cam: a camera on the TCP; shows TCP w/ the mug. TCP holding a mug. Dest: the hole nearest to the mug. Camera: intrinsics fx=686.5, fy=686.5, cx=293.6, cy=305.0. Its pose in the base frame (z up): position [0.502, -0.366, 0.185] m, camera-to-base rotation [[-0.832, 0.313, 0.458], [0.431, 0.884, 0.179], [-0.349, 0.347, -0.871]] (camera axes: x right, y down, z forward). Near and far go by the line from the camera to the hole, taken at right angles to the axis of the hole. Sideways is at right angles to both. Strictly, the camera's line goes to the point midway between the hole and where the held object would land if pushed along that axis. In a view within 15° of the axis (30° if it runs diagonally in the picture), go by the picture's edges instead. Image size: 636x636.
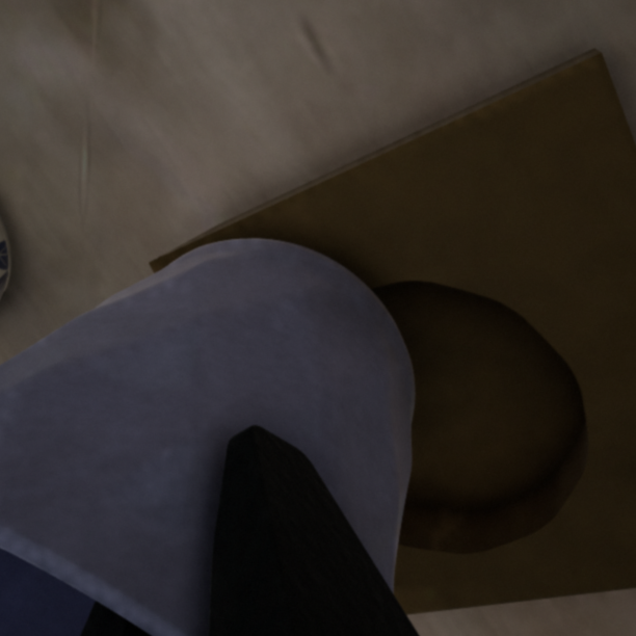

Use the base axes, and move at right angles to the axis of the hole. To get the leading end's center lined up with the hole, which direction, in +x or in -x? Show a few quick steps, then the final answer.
Move right ≈ 37.8 mm, along [-0.61, 0.80, 0.00]
Move away from the camera ≈ -5.7 mm, along [0.80, 0.61, 0.00]
x: 37.8 × -0.61 + -5.7 × 0.8 = -27.6 mm
=> -x

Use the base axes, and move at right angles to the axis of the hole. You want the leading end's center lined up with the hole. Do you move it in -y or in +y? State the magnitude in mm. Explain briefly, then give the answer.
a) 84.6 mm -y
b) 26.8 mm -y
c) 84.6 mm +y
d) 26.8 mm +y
Move right ≈ 37.8 mm, along [-0.61, 0.80, 0.00]
Move away from the camera ≈ -5.7 mm, along [0.80, 0.61, 0.00]
y: 37.8 × 0.8 + -5.7 × 0.61 = 26.8 mm
=> d

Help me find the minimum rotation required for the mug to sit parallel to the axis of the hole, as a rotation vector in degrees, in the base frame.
[5, 2, 0]

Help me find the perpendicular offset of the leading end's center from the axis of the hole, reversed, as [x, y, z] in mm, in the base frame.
[-27.4, 26.6, 0.0]

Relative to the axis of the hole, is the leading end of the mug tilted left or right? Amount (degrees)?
5° left

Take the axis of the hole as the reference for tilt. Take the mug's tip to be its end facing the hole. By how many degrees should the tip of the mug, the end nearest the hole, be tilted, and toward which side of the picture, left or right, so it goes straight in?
5° to the right

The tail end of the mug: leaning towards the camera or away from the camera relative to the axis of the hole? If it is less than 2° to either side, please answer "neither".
neither

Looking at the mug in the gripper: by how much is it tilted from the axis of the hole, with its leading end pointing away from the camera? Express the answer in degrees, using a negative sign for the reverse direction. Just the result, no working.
-1
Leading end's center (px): [271, 370]
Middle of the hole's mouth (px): [422, 426]
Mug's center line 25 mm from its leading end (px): [234, 428]
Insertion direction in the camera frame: [0.35, -0.35, 0.87]
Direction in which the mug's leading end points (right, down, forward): [0.28, -0.41, 0.87]
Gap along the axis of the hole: 5.7 mm
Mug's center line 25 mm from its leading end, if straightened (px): [226, 421]
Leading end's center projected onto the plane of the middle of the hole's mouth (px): [279, 361]
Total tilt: 5°
